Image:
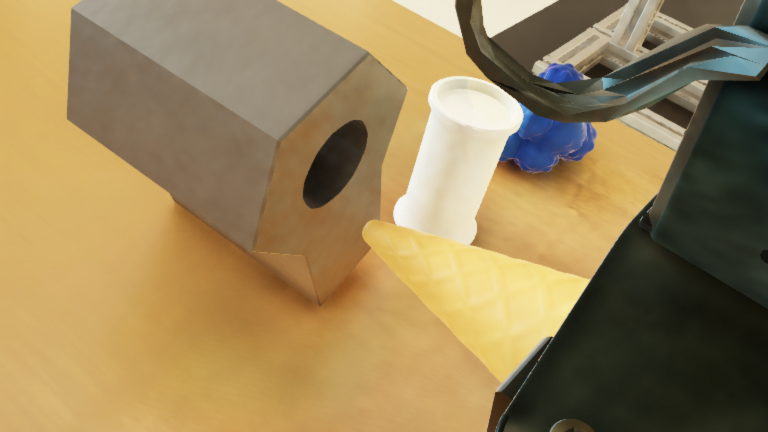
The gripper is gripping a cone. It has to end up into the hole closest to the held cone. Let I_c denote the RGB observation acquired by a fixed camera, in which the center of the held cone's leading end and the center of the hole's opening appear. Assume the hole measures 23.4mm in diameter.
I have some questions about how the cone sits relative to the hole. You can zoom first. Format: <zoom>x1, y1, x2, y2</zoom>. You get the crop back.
<zoom>230, 0, 650, 420</zoom>
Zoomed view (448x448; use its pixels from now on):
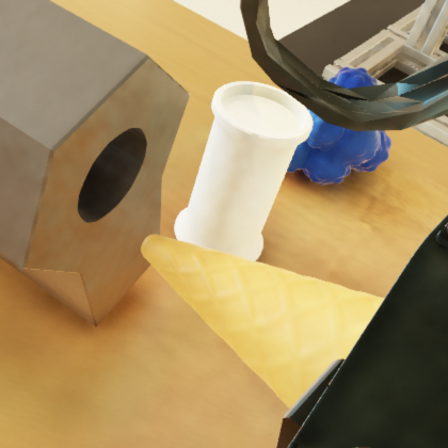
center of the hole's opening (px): [113, 176]
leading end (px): [144, 242]
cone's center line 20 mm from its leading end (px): [218, 286]
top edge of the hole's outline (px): [143, 130]
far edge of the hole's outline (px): [130, 188]
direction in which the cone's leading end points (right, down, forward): [-0.78, -0.45, 0.44]
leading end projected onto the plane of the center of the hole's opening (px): [104, 215]
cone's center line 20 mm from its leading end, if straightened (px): [219, 291]
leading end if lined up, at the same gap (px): [155, 202]
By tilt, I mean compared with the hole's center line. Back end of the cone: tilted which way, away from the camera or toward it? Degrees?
Toward the camera, 8°
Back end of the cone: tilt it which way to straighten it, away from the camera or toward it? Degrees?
Away from the camera, 8°
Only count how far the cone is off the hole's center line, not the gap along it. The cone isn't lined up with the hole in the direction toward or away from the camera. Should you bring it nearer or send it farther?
Nearer
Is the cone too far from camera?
Yes
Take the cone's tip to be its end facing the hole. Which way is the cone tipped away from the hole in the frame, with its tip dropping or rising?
dropping
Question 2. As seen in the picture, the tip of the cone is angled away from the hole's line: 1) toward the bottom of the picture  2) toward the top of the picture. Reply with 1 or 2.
1
